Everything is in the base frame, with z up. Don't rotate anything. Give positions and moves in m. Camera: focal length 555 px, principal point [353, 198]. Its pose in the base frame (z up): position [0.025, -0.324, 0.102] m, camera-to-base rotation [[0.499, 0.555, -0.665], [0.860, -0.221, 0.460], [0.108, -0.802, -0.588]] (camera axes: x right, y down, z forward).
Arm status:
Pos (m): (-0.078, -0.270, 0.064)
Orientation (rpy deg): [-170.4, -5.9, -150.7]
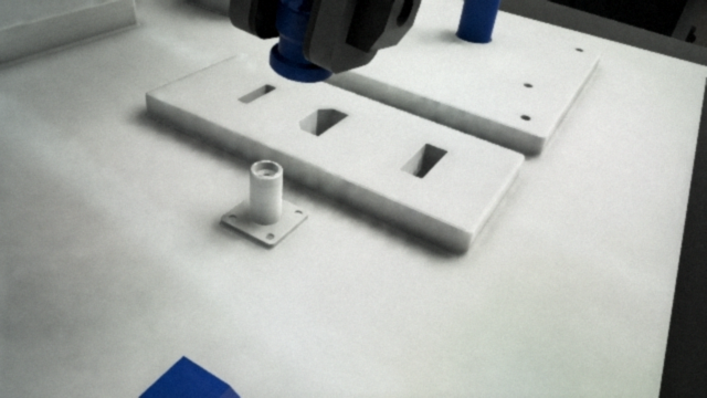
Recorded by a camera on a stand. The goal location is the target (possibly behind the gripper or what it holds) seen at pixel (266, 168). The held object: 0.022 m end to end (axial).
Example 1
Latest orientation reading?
[-170.4, -5.9, -150.7]
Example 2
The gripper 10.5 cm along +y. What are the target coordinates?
(-0.078, -0.165, 0.064)
